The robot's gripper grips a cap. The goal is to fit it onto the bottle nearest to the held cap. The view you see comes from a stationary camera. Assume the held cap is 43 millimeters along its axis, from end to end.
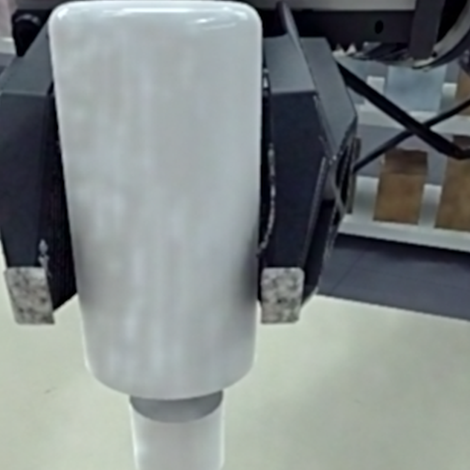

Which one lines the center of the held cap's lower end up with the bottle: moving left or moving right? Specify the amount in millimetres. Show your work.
Lower end at (171, 356), bottle at (176, 390)
Gap along the axis ≈ 7.8 mm
Pushed straight on, it lands at (174, 402)
Its miss has a component of 2.9 px left
Scale that way ≈ 6.67 px/mm
Offset = 2.9 / 6.67 = 0.4 mm
Answer: Right, 0.4 mm
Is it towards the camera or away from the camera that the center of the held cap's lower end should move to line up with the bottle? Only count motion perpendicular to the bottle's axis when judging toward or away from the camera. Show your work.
Lower end at (171, 356), bottle at (176, 390)
Gap along the axis ≈ 7.8 mm
Pushed straight on, it lands at (174, 402)
Its miss has a component of 11.6 px towards the camera
Scale that way ≈ 3.81 px/mm
Offset = 11.6 / 3.81 = 3.0 mm
Answer: Away
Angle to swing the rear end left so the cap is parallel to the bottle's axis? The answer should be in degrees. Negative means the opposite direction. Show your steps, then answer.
Lower end at (171, 356)
30 mm back along its center line: (161, 129)
If it were straight, that would be at (160, 134)
The difference has a component of 1.2 px right
At about 8.61 px/mm, that's 1.2 / 8.61 = 0.1 mm
Its rear end leans asin(0.1 / 30) = 0° that way
Answer: 0
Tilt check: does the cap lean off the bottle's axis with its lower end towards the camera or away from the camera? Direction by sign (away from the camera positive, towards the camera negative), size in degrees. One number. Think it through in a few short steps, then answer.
If it were straight, the cap would be seen about 58° from end-on
It's seen about 63° from end-on
Its rear end leans 63 - 58 = 5° away from the camera, so its lower end points towards the camera
Answer: -5
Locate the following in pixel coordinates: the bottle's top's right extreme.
(223, 388)
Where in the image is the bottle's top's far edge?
(175, 364)
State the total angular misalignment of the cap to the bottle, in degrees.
4°
